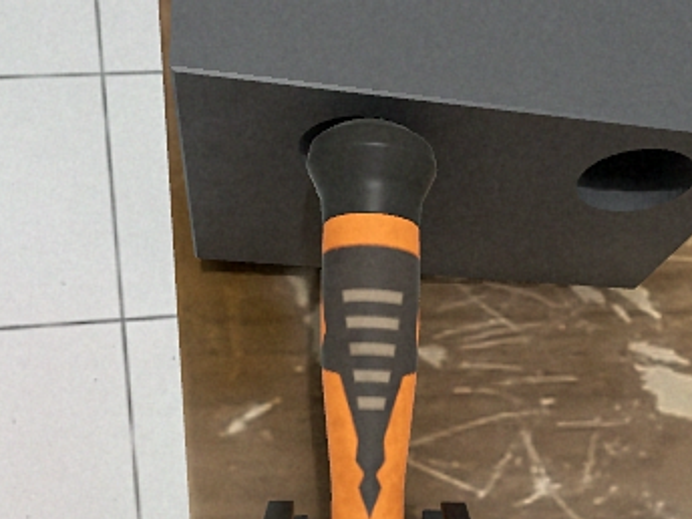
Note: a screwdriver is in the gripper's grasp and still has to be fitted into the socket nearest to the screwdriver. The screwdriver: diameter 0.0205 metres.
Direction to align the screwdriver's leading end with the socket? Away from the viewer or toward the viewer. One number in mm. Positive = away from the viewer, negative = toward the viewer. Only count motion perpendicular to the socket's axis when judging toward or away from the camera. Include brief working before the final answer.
Leading end at (372, 127), socket at (362, 154)
Gap along the axis ≈ 0.8 mm
Pushed straight in, it lands at (372, 122)
Its miss has a component of 31.6 px toward the viewer
Scale that way ≈ 3.47 px/mm
Offset = 31.6 / 3.47 = 9.1 mm
=> 9.1

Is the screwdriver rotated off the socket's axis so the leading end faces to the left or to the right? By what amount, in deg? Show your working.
Leading end at (372, 127)
50 mm back along its center line: (368, 441)
If it were straight, that would be at (376, 434)
The difference has a component of 7.8 px to the left
At about 6.58 px/mm, that's 7.8 / 6.58 = 1.2 mm
Its rear end leans asin(1.2 / 50) = 1° that way, so its leading end points to the right
=> Right, 1°

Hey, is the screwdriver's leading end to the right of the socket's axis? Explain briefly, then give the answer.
Leading end at (372, 127), socket at (362, 154)
Gap along the axis ≈ 0.8 mm
Pushed straight in, it lands at (372, 122)
Its miss has a component of 10.5 px to the right
Scale that way ≈ 6.13 px/mm
Offset = 10.5 / 6.13 = 1.7 mm
=> Yes

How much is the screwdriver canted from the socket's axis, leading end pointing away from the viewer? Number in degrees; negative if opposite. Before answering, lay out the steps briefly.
If it were straight, the screwdriver would be seen about 57° from end-on
It's seen about 66° from end-on
Its rear end leans 66 - 57 = 9° away from the viewer, so its leading end points toward the viewer
=> -9
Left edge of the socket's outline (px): (297, 152)
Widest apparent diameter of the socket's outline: 130 px
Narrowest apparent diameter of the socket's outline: 71 px
